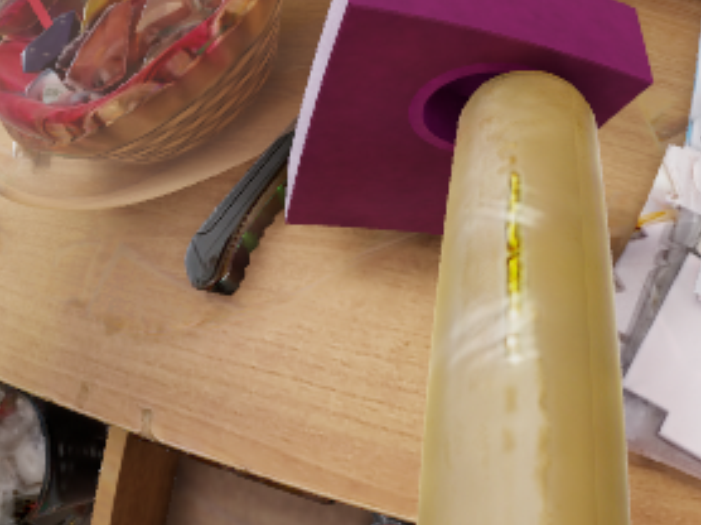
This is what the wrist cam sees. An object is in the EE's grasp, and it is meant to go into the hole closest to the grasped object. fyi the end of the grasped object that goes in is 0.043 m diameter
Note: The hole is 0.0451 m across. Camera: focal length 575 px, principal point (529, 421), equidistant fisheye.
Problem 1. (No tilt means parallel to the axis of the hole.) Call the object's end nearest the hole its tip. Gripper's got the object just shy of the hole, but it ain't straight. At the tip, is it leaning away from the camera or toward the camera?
Away
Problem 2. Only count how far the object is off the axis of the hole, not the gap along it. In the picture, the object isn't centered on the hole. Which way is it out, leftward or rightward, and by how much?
Rightward, 11.7 mm
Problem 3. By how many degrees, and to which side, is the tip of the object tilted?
4° to the right
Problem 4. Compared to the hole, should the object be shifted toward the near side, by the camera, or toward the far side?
Toward the far side, 5.9 mm.
